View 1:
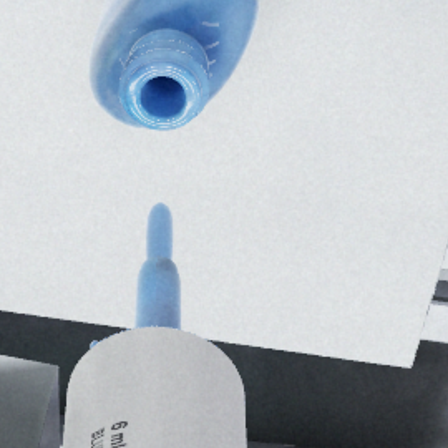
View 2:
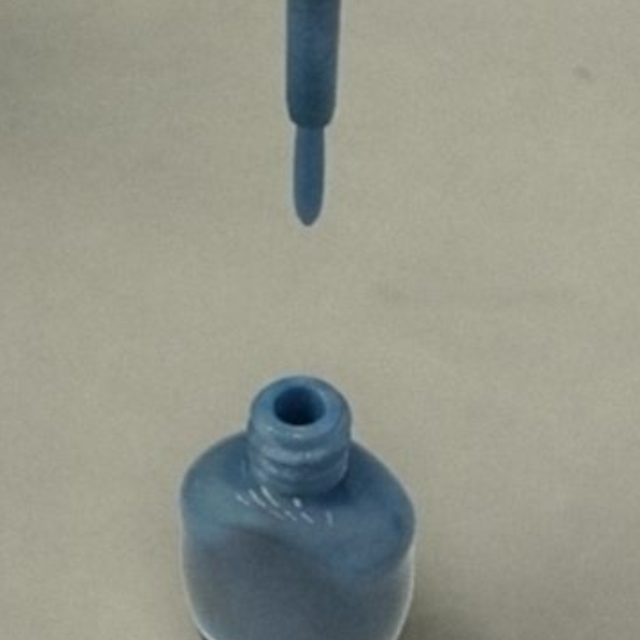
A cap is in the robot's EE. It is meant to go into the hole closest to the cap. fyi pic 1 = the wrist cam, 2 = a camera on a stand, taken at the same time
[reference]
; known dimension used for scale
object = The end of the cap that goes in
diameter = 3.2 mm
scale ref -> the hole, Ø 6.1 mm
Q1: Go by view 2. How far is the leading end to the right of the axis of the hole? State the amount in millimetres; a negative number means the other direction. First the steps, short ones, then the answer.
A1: Leading end at (307,222), hole at (299,405)
Gap along the axis ≈ 29.7 mm
Pushed straight in, it lands at (304,416)
Its miss has a component of 4.9 px to the right
Scale that way ≈ 8.42 px/mm
Offset = 4.9 / 8.42 = 0.6 mm
Final answer: 0.6
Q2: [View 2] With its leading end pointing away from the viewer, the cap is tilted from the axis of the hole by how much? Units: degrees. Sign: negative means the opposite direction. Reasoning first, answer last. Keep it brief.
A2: If it were straight, the cap would be seen about 52° from end-on
It's seen about 48° from end-on
Its rear end leans 52 - 48 = 4° toward the viewer, so its leading end points away from the viewer
Final answer: 4
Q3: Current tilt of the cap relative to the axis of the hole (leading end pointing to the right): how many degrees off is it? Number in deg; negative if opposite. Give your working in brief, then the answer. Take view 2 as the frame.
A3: Leading end at (307,222)
20 mm back along its center line: (312,57)
If it were straight, that would be at (310,50)
The difference has a component of 1.7 px to the right
At about 11.13 px/mm, that's 1.7 / 11.13 = 0.2 mm
Its rear end leans asin(0.2 / 20) = 1° that way, so its leading end points to the left
Final answer: -1
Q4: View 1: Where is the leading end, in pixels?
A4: (160,207)
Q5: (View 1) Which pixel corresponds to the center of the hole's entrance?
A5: (162,97)
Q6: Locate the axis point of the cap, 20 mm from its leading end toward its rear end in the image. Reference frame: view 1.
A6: (157,307)
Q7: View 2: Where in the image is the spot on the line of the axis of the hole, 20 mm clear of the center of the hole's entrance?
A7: (301,281)
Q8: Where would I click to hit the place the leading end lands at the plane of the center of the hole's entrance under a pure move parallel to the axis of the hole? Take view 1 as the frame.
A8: (176,97)
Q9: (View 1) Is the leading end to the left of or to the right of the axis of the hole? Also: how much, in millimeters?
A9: 1.9 mm right
